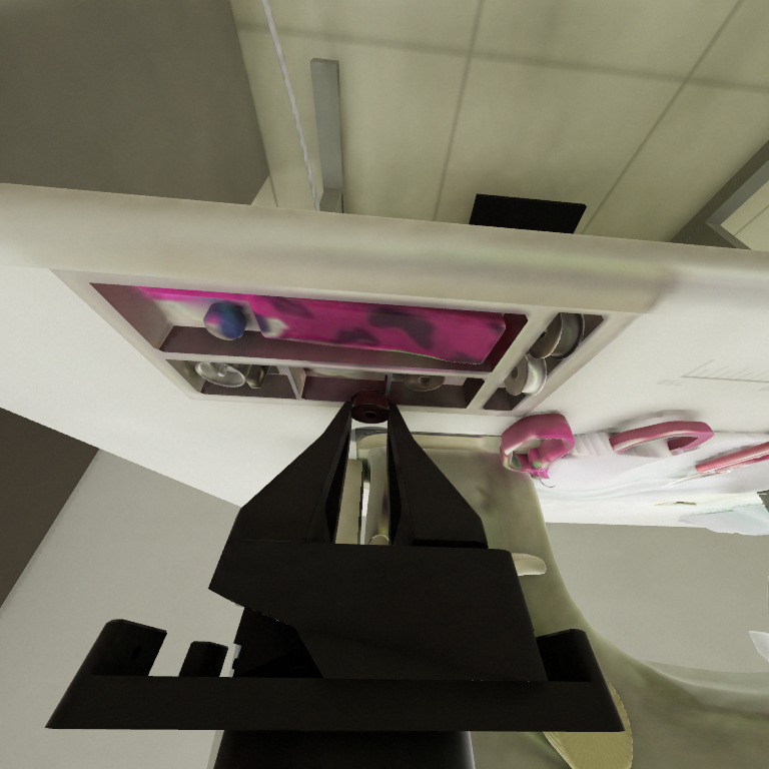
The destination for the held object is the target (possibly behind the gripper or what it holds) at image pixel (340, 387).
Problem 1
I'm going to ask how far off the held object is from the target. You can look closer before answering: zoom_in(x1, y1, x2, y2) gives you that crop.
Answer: zoom_in(200, 240, 480, 520)
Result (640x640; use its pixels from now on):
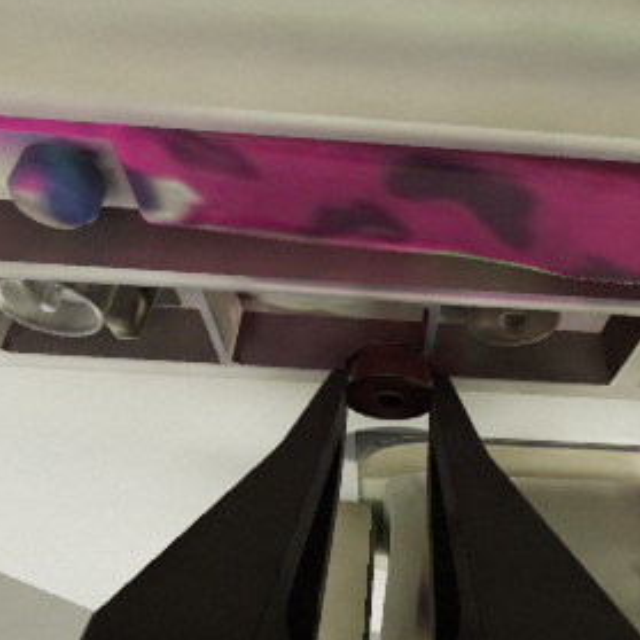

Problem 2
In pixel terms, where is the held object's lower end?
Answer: (391, 366)

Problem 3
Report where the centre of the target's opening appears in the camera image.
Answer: (322, 336)

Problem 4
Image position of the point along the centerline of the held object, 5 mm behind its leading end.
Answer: (390, 386)

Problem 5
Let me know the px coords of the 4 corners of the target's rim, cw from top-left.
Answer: (200, 289), (431, 303), (421, 375), (230, 364)

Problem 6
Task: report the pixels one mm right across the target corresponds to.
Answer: 4.8

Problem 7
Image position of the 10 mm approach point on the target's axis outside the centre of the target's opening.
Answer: (316, 377)

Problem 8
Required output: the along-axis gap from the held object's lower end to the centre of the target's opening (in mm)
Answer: 0.8

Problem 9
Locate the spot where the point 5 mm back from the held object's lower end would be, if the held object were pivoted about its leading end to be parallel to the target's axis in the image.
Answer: (390, 386)

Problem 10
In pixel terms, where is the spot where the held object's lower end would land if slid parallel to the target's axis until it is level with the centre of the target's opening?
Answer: (391, 363)

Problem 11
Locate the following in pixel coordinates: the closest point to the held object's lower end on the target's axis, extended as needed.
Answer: (321, 339)

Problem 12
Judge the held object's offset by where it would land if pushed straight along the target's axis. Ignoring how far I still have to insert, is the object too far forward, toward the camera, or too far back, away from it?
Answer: It's too far back.

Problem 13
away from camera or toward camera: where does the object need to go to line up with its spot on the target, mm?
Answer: toward camera, 9.0 mm

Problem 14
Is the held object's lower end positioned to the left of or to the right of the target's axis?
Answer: Right

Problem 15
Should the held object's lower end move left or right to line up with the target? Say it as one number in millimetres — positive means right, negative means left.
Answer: -15.7

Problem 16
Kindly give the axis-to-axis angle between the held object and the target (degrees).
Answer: 1
